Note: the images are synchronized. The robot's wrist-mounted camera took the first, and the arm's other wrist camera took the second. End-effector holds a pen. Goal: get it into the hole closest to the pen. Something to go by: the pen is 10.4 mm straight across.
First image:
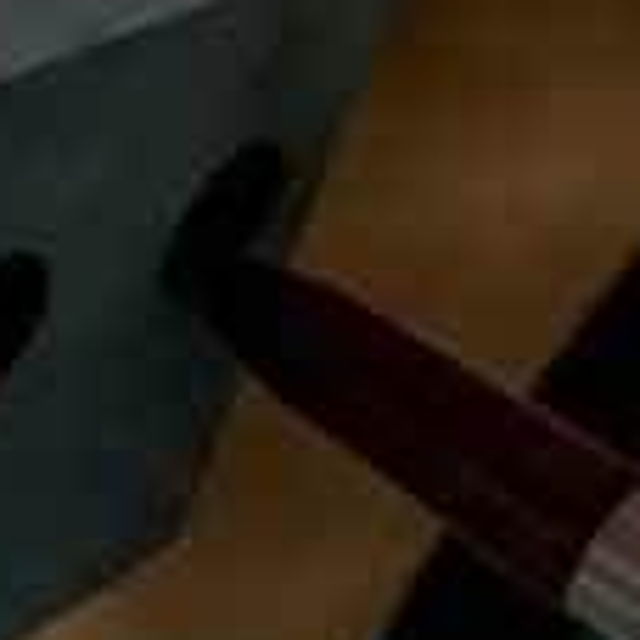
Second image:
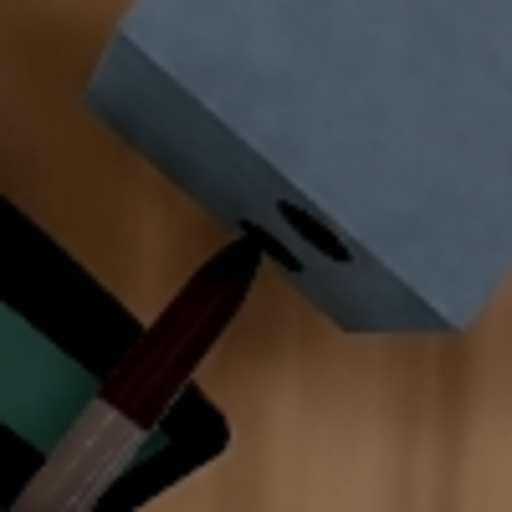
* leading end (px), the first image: (199, 269)
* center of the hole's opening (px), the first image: (222, 220)
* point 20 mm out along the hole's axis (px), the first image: (457, 381)
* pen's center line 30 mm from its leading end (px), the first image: (555, 510)
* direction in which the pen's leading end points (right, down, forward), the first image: [-0.81, -0.52, 0.27]
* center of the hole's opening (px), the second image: (270, 246)
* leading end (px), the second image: (257, 237)
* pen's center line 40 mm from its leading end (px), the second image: (97, 446)
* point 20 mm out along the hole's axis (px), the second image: (189, 345)
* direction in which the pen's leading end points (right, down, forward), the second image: [0.60, -0.79, 0.16]
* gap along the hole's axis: 1 mm
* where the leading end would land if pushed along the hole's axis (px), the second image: (260, 233)
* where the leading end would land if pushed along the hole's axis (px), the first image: (190, 263)

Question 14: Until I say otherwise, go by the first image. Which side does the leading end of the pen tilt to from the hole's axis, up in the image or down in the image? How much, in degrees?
down, 1°

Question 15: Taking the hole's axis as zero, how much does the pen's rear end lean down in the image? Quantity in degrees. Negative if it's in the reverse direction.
-1
